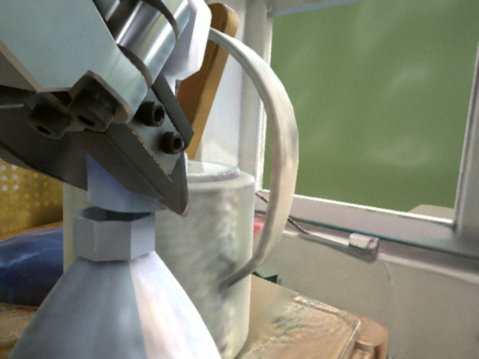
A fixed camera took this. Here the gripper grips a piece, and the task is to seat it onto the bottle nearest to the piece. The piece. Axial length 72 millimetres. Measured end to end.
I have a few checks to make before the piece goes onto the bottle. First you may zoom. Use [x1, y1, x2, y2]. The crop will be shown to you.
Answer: [30, 60, 270, 300]
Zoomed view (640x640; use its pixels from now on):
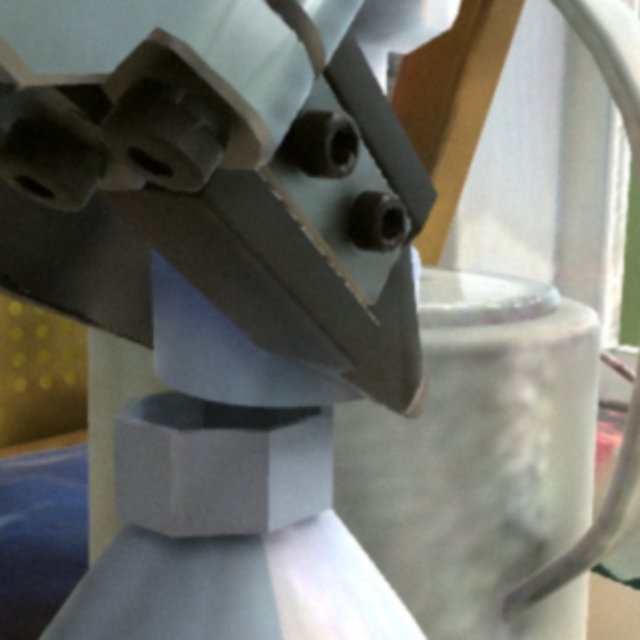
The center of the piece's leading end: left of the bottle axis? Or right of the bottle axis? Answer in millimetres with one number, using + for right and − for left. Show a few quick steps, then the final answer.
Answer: Bottom at (289, 362), bottle at (231, 406)
Gap along the axis ≈ 5.3 mm
Pushed straight on, it lands at (289, 401)
Its miss has a component of 58.3 px right
Scale that way ≈ 8.16 px/mm
Offset = 58.3 / 8.16 = 7.1 mm
=> +7.1
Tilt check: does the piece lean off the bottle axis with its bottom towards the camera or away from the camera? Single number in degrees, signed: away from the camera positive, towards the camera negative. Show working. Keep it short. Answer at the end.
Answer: If it were straight, the piece would be seen about 79° from end-on
It's seen about 72° from end-on
Its tail end leans 79 - 72 = 7° towards the camera, so its bottom points away from the camera
=> +7
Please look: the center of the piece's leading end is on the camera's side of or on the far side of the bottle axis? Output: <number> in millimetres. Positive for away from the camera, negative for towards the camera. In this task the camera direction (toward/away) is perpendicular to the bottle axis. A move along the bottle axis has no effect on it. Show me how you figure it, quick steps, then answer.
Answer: Bottom at (289, 362), bottle at (231, 406)
Gap along the axis ≈ 5.3 mm
Pushed straight on, it lands at (289, 401)
Its miss has a component of 3.4 px away from the camera
Scale that way ≈ 1.84 px/mm
Offset = 3.4 / 1.84 = 1.8 mm
=> +1.8
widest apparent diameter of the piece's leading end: 260 px
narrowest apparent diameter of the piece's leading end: 79 px
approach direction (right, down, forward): [-0.05, 0.99, 0.14]
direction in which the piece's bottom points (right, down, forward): [-0.09, 0.96, 0.26]
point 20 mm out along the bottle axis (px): (231, 249)
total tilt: 7°
